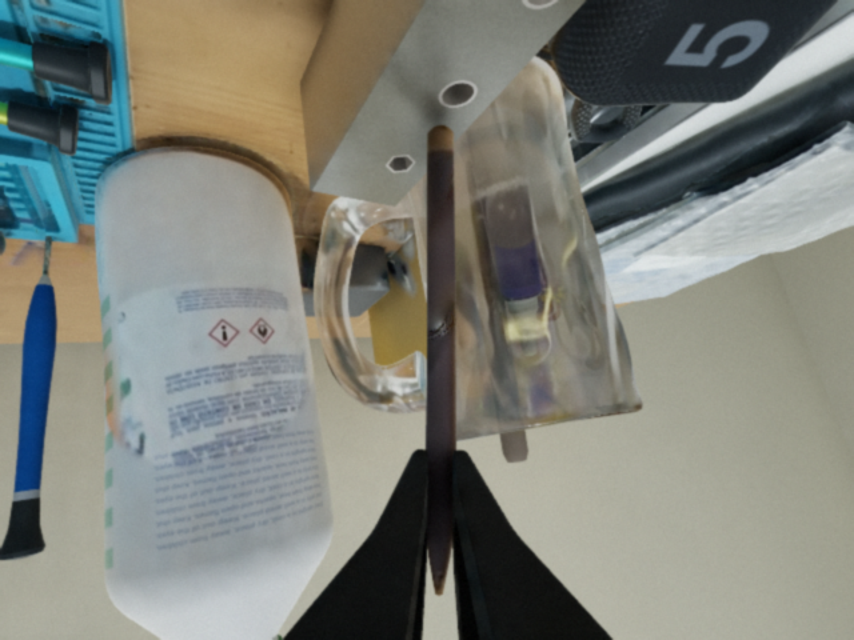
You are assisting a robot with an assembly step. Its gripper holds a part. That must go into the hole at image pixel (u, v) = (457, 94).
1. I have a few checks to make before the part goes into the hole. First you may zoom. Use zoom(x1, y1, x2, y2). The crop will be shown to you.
zoom(350, 10, 540, 200)
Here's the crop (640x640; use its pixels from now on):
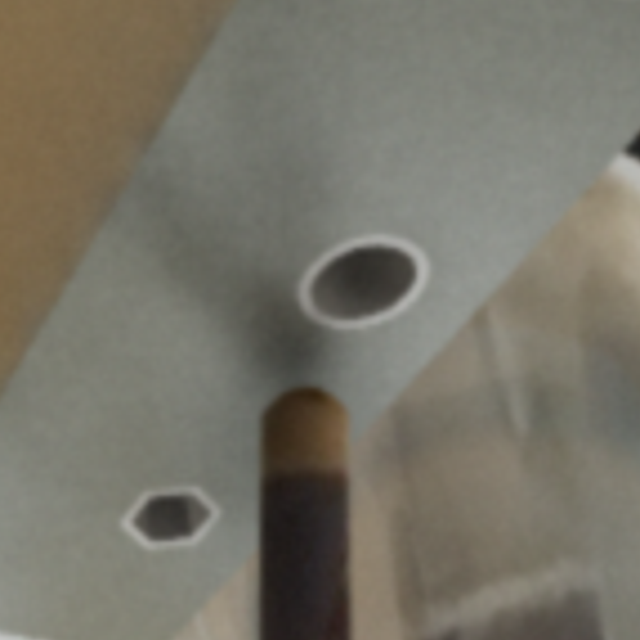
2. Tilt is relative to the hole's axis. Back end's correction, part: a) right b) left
a
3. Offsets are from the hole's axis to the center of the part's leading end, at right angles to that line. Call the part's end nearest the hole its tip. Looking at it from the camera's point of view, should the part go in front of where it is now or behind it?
front
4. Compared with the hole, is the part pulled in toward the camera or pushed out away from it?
Pushed out
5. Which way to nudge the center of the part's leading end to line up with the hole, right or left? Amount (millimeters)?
7.0 mm right
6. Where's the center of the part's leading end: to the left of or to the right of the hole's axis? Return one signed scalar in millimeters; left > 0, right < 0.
+7.0
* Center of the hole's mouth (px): [363, 282]
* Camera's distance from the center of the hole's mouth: 13.9 cm
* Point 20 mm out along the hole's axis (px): [407, 487]
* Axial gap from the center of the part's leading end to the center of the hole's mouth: 2.8 mm
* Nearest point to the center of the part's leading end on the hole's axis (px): [369, 310]
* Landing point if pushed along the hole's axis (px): [299, 380]
